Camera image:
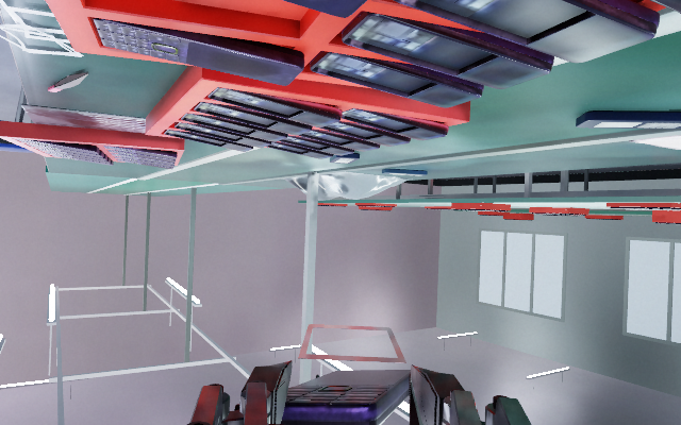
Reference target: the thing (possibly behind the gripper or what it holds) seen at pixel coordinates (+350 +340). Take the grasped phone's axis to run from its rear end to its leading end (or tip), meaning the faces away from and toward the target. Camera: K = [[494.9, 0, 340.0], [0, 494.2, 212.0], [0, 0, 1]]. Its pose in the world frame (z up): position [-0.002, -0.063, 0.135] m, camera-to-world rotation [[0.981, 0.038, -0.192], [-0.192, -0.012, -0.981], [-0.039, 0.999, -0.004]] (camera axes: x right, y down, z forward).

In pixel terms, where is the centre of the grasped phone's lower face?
(348, 381)
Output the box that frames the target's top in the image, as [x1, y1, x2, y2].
[297, 323, 407, 363]
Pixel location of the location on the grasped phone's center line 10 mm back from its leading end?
(349, 401)
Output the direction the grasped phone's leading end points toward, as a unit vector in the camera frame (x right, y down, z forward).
[-0.04, -0.98, 0.21]
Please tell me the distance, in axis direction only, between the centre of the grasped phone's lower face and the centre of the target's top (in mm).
21 mm
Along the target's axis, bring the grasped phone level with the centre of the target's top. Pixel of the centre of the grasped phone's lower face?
(350, 340)
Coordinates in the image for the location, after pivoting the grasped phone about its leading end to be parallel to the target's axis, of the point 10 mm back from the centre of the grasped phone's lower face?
(348, 400)
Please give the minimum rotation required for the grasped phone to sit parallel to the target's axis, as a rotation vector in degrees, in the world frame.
[11, -7, 0]
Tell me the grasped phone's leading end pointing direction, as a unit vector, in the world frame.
[-0.11, -0.19, -0.98]
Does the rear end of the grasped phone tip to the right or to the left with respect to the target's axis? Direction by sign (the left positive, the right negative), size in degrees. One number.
-5
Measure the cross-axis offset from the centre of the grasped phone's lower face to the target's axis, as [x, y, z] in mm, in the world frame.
[0.2, 0.0, 0.0]
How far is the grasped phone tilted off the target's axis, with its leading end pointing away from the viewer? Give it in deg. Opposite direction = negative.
12
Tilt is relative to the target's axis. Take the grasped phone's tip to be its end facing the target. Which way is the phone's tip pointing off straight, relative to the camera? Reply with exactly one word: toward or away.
away
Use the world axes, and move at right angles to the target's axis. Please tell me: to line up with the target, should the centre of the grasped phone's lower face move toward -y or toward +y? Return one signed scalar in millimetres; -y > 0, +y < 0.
0
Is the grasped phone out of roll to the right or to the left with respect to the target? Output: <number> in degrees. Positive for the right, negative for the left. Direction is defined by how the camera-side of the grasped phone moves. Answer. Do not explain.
-16
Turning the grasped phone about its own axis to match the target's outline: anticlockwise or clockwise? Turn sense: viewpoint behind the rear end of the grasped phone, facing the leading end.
Clockwise
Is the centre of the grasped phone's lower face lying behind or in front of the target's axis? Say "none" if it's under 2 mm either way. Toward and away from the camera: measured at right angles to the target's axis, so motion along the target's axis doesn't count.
none
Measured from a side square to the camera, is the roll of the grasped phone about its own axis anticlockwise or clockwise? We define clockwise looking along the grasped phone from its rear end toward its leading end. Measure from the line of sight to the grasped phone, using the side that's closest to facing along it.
Anticlockwise
